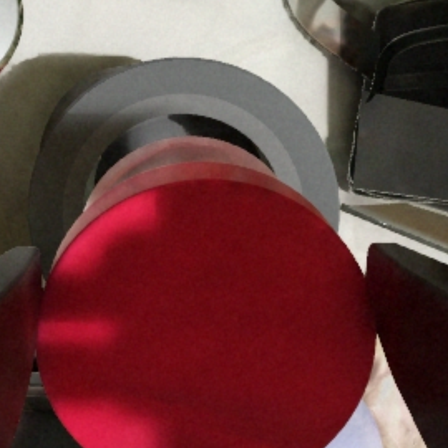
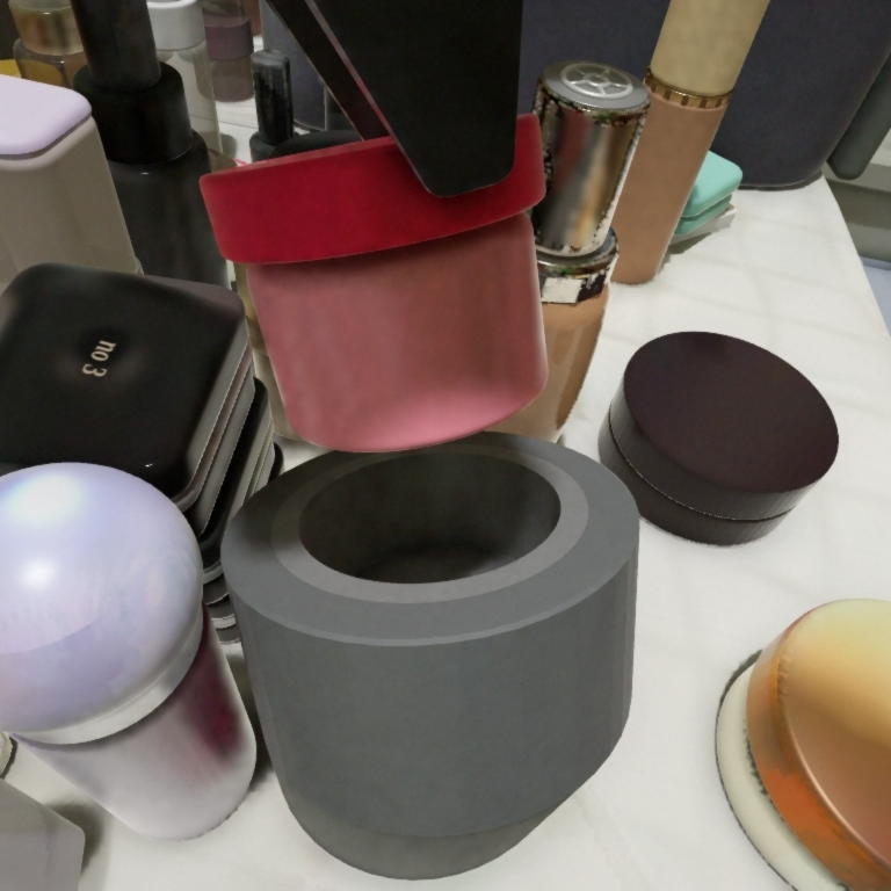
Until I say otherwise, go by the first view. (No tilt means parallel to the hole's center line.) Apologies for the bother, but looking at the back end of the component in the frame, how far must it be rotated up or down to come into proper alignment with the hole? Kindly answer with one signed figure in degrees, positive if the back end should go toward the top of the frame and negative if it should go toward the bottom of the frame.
+6°
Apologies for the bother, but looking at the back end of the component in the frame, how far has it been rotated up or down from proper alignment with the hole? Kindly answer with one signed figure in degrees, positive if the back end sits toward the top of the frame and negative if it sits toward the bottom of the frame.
-6°
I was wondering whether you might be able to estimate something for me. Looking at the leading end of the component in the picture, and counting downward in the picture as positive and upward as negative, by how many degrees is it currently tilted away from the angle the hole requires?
-6°
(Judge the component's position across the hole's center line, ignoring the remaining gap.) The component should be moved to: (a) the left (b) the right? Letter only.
a
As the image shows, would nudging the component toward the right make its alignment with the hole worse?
Yes
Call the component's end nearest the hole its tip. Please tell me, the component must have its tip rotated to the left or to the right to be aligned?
To the right.
